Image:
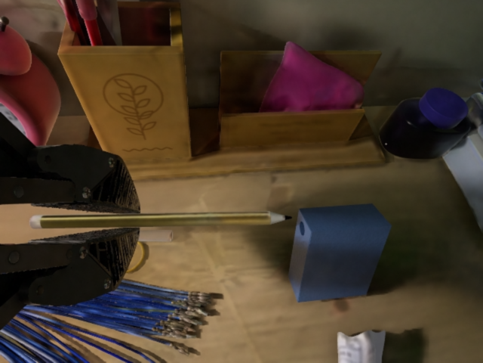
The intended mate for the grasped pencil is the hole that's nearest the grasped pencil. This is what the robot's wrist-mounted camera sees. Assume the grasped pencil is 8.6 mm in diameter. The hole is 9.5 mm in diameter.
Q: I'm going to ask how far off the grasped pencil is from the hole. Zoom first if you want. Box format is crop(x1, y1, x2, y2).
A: crop(230, 180, 330, 280)
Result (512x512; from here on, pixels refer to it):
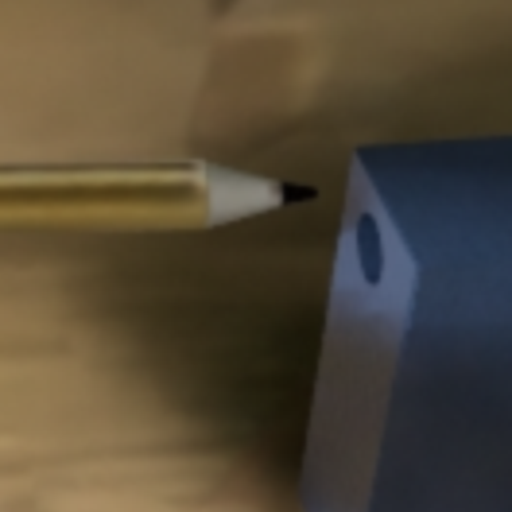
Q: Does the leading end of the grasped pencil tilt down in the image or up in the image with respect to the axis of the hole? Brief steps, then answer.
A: Leading end at [319, 193]
30 mm back along its center line: [79, 196]
If it were straight, that would be at [83, 210]
The difference has a component of 14.0 px up in the image
At about 8.15 px/mm, that's 14.0 / 8.15 = 1.7 mm
Its back end leans asin(1.7 / 30) = 3° that way, so its leading end points down in the image
Final answer: Down
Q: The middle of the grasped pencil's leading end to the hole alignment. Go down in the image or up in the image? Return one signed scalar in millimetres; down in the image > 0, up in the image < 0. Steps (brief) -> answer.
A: Leading end at [319, 193], hole at [369, 248]
Gap along the axis ≈ 6.7 mm
Pushed straight in, it lands at [370, 189]
Its miss has a component of 59.1 px up in the image
Scale that way ≈ 8.0 px/mm
Offset = 59.1 / 8.0 = 7.4 mm
Final answer: 7.4
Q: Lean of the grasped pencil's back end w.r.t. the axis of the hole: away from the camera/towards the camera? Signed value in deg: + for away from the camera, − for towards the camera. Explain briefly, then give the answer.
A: If it were straight, the grasped pencil would be seen about 73° from end-on
It's seen about 79° from end-on
Its back end leans 79 - 73 = 6° away from the camera, so its leading end points towards the camera
Final answer: 6
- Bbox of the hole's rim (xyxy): [357, 211, 382, 285]
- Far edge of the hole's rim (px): [357, 248]
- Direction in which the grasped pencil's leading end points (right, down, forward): [1.00, -0.01, 0.03]
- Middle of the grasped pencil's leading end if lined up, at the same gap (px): [318, 252]
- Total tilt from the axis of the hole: 7°
